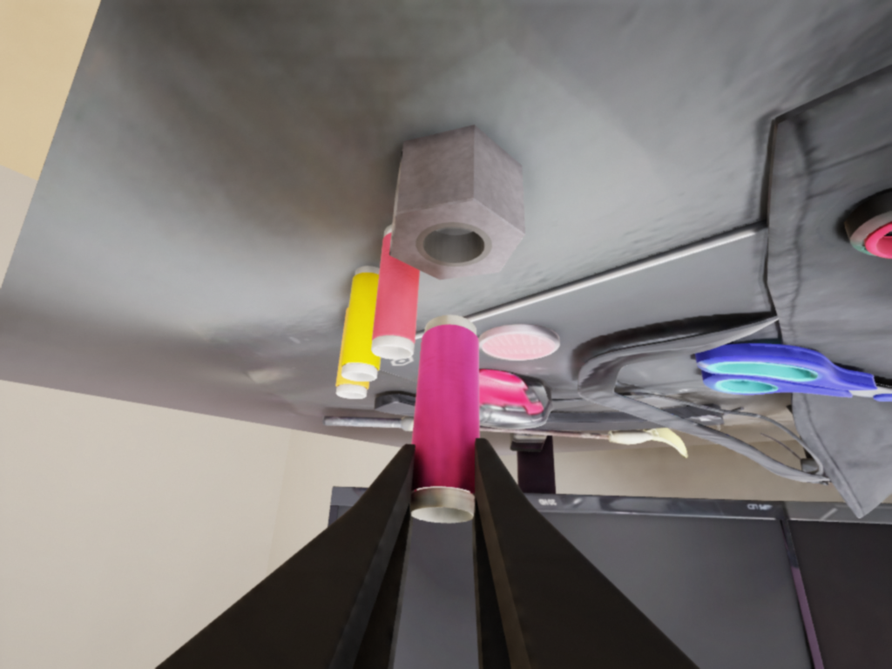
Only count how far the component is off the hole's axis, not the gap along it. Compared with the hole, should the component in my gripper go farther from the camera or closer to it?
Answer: It should go closer to the camera.
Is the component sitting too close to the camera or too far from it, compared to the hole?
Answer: Too far
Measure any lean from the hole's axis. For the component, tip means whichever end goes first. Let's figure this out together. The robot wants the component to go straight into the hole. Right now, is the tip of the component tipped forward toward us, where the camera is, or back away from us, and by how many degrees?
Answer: Back away from us, 14 degrees.
